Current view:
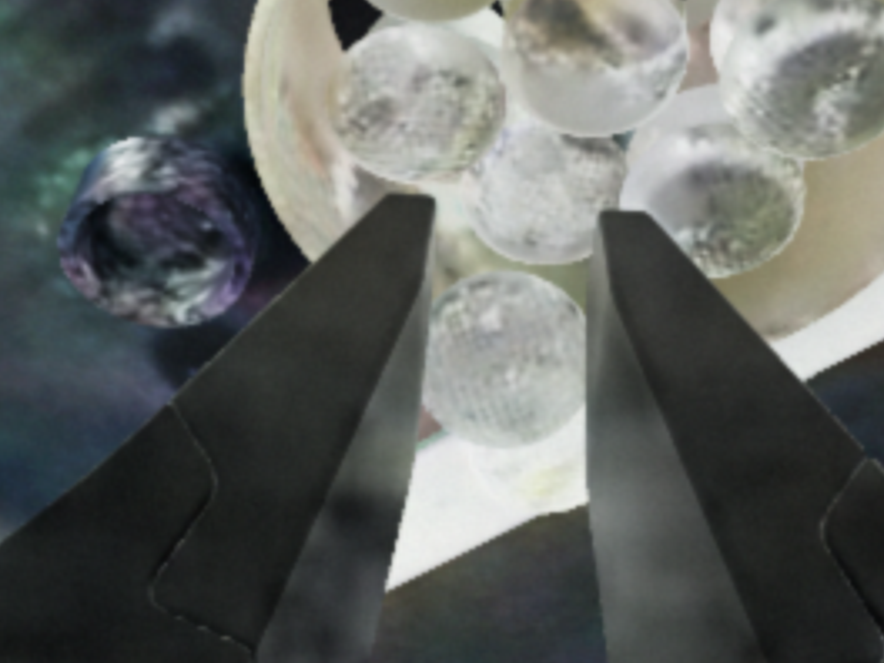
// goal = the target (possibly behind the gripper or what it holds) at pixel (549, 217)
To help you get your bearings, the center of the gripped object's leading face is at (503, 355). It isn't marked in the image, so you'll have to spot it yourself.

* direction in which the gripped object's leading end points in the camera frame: [0.01, -0.17, 0.99]
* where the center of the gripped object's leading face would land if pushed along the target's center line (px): (502, 288)
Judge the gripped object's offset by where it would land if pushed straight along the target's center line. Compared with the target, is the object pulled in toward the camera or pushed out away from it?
Pushed out
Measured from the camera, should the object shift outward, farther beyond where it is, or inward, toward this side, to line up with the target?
Inward
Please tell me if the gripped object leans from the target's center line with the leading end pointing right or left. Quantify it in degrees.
left, 0.7 deg
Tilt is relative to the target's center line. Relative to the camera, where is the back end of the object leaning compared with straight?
Toward the camera
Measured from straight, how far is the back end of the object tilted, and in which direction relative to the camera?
21.8°, toward the camera
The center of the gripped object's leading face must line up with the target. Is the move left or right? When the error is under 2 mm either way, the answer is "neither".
right
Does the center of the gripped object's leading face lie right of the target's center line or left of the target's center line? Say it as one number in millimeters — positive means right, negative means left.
-4.4
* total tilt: 21.9 deg
